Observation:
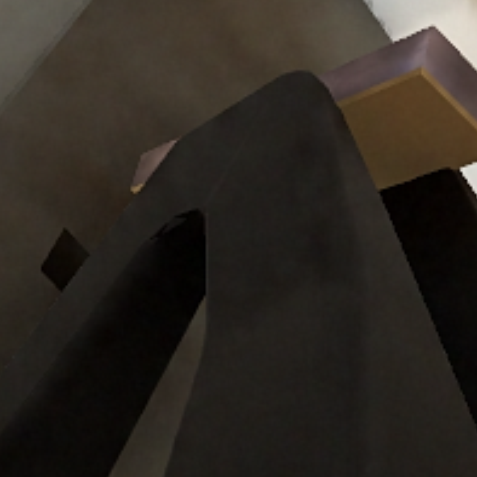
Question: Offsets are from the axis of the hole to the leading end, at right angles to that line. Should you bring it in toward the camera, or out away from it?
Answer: In toward the camera
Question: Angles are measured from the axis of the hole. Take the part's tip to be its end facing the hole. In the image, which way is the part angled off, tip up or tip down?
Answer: Tip down
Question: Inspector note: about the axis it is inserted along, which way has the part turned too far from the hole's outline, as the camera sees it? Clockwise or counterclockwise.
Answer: counterclockwise
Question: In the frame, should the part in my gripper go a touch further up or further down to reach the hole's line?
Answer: down
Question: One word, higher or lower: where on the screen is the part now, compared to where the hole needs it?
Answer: higher
